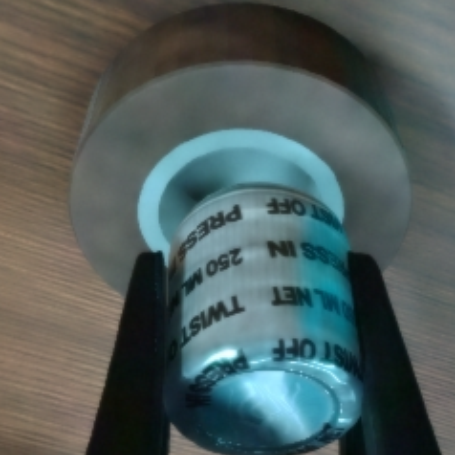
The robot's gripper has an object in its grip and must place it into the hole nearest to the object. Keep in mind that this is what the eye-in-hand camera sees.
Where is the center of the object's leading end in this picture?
(258, 240)
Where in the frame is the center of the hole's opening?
(241, 216)
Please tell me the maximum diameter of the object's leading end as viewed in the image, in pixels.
166 px
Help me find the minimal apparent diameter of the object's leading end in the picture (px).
117 px
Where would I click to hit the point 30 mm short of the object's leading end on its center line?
(263, 375)
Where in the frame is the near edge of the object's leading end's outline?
(257, 176)
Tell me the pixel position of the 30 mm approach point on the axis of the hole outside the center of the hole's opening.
(242, 325)
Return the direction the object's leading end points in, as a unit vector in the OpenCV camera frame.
[-0.02, -0.65, 0.76]
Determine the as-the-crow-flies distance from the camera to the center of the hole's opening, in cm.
15.9 cm
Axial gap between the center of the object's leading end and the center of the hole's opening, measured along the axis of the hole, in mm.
13.1 mm
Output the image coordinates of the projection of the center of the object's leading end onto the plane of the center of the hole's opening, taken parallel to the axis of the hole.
(257, 197)
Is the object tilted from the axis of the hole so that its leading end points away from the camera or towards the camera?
Towards
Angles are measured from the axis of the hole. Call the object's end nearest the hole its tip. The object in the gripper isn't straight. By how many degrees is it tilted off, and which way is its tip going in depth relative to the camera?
5°, tip toward the camera
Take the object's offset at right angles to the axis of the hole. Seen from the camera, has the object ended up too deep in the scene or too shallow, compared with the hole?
Too shallow
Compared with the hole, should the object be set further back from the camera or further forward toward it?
Further back
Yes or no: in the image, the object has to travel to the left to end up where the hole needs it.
Yes
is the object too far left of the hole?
no
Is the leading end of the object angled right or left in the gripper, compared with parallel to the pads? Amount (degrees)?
Left, 1 degree
